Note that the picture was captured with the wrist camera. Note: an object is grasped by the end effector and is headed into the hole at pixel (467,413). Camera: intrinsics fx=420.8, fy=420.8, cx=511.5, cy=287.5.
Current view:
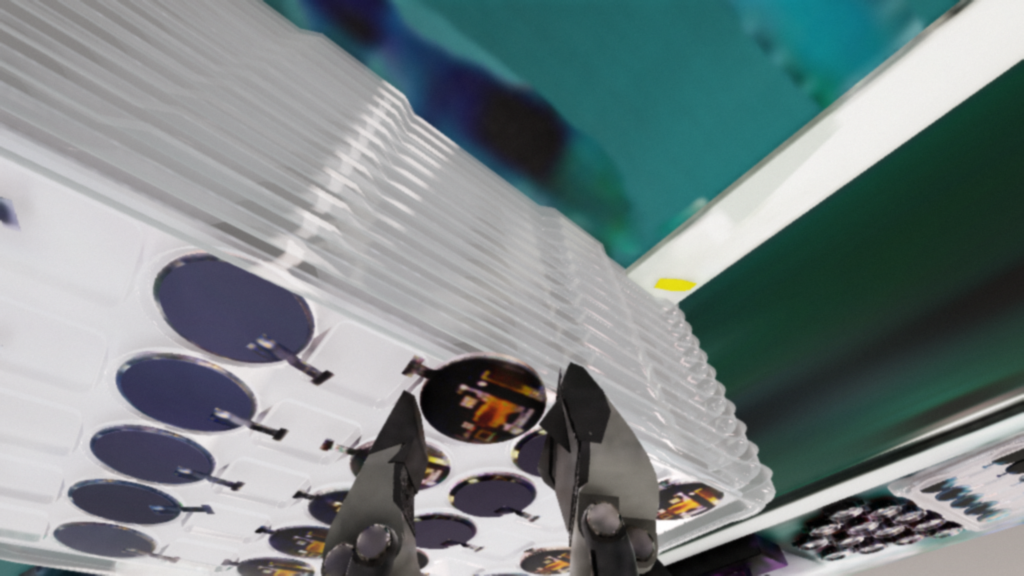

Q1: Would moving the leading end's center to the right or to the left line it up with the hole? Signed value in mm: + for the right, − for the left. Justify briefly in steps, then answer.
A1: Leading end at (483, 397), hole at (467, 413)
Gap along the axis ≈ 6.6 mm
Pushed straight in, it lands at (483, 383)
Its miss has a component of 15.8 px to the right
Scale that way ≈ 2.57 px/mm
Offset = 15.8 / 2.57 = 6.1 mm
Final answer: -6.1
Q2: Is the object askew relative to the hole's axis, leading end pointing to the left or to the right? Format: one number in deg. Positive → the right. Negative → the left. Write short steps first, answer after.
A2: Leading end at (483, 397)
10 mm back along its center line: (483, 420)
If it were straight, that would be at (483, 421)
The difference has a component of 0.6 px to the left
At about 2.9 px/mm, that's 0.6 / 2.9 = 0.2 mm
Its tail end leans asin(0.2 / 10) = 1° that way, so its leading end points to the right
Final answer: 1
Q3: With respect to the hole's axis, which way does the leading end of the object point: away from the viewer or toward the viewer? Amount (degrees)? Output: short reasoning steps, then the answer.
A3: Leading end at (483, 397)
10 mm back along its center line: (483, 420)
If it were straight, that would be at (483, 421)
The difference has a component of 1.6 px toward the viewer
At about 1.69 px/mm, that's 1.6 / 1.69 = 0.9 mm
Its tail end leans asin(0.9 / 10) = 5° that way, so its leading end points away from the viewer
Final answer: 5° away
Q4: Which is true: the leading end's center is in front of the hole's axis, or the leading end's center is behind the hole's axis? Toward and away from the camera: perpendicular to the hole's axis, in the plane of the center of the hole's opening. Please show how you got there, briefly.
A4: Leading end at (483, 397), hole at (467, 413)
Gap along the axis ≈ 6.6 mm
Pushed straight in, it lands at (483, 383)
Its miss has a component of 29.9 px toward the viewer
Scale that way ≈ 1.58 px/mm
Offset = 29.9 / 1.58 = 18.9 mm
Final answer: in front
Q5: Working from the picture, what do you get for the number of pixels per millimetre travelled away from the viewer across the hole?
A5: 1.5
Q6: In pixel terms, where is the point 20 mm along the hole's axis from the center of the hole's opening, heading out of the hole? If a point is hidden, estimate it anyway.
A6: (465, 460)
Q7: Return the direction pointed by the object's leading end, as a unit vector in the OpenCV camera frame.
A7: [-0.04, -0.55, 0.84]
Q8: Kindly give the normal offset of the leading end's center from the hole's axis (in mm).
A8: 19.9
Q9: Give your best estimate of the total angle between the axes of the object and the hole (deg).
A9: 6
